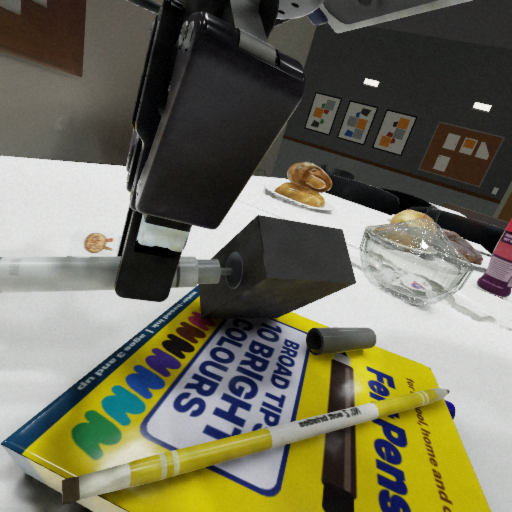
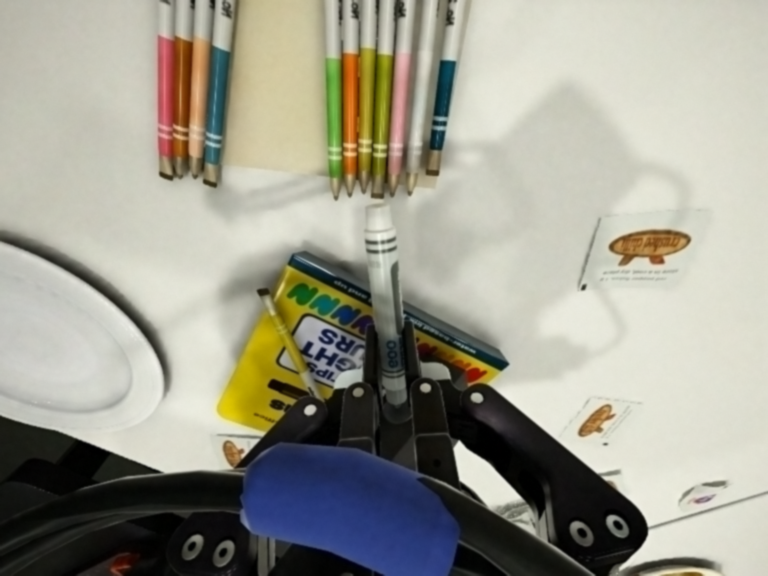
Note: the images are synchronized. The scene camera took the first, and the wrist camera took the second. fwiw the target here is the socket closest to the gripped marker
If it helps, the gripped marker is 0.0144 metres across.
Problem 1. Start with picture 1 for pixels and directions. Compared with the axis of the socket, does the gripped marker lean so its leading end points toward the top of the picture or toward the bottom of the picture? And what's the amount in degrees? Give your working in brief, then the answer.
Leading end at (232, 271)
50 mm back along its center line: (123, 273)
If it were straight, that would be at (126, 264)
The difference has a component of 9.5 px toward the bottom of the picture
At about 2.35 px/mm, that's 9.5 / 2.35 = 4.0 mm
Its back end leans asin(4.0 / 50) = 5° that way, so its leading end points toward the top of the picture
Answer: up, 5°
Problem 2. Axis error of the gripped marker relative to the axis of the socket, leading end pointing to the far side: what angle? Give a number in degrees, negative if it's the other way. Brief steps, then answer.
If it were straight, the gripped marker would be seen about 62° from end-on
It's seen about 71° from end-on
Its back end leans 71 - 62 = 9° to the far side, so its leading end points to the near side
Answer: -9
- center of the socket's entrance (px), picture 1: (233, 270)
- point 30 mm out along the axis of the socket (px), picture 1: (174, 266)
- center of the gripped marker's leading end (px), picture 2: (397, 407)
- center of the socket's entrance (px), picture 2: (398, 408)
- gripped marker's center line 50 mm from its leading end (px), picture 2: (389, 332)
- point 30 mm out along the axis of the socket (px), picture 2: (388, 371)
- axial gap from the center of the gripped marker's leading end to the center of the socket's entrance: 0.7 mm
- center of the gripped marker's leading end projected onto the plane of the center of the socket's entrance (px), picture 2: (398, 408)
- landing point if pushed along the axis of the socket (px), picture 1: (233, 271)
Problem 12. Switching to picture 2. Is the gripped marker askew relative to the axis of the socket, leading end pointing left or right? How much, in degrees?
left, 7°
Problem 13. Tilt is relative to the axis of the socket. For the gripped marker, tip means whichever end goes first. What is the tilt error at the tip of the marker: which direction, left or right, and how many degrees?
Left, 7°
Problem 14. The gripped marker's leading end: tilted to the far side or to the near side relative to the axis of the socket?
near side
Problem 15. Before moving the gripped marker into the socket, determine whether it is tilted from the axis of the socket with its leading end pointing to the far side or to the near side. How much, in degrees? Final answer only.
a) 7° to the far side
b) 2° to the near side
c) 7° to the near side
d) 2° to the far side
c
